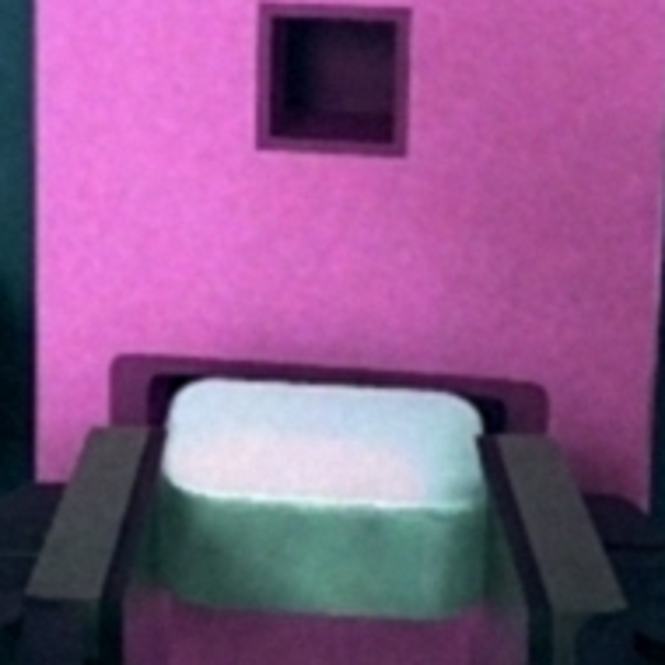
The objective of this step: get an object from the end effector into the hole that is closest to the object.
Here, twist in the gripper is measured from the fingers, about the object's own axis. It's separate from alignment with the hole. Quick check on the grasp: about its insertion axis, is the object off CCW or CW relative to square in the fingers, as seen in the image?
CW
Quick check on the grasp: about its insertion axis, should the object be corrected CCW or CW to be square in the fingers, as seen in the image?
CCW
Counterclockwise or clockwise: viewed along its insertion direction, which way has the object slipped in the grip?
It has slipped clockwise in the grip.
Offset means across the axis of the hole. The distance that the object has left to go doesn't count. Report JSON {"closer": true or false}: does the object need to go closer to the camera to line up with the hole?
{"closer": false}
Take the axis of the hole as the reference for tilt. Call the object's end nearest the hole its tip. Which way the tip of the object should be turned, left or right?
It should be turned to the right.
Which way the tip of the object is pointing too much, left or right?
It points too much to the left.
